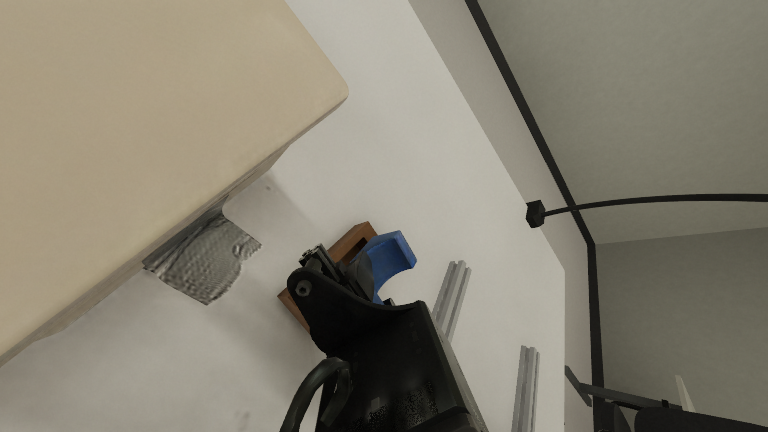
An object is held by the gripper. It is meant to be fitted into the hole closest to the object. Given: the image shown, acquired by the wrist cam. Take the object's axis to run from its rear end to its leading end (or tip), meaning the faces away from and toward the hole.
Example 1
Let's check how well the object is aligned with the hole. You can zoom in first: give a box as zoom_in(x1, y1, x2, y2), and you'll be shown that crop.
zoom_in(250, 200, 420, 370)
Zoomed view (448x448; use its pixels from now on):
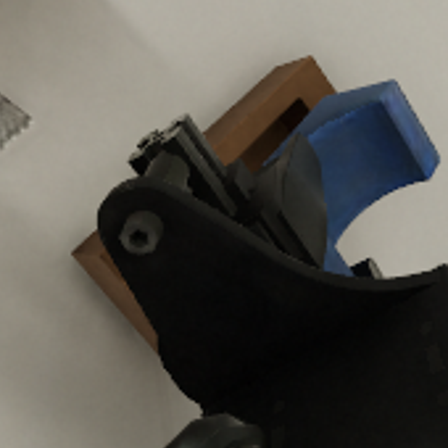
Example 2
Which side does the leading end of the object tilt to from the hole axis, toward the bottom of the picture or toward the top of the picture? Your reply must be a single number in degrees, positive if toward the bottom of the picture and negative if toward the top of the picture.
2
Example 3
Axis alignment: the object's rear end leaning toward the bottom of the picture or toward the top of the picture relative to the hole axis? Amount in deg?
Up, 2°
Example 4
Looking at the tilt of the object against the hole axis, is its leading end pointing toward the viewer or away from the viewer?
Toward
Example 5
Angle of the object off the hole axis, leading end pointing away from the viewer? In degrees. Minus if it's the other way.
-7
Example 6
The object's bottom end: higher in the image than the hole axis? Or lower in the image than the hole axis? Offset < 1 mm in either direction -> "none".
none
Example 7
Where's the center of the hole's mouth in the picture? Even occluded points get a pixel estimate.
[265, 199]
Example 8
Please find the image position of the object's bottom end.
[295, 197]
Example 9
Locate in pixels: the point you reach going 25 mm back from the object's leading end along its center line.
[360, 190]
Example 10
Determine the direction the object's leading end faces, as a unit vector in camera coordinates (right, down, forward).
[-0.73, 0.23, 0.64]
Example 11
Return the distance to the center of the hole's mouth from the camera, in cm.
19.8 cm
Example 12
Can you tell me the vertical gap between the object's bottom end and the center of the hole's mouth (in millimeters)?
11.7 mm
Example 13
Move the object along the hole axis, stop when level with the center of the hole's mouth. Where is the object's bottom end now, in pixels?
[272, 198]
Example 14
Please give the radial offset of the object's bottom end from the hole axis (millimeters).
2.4 mm
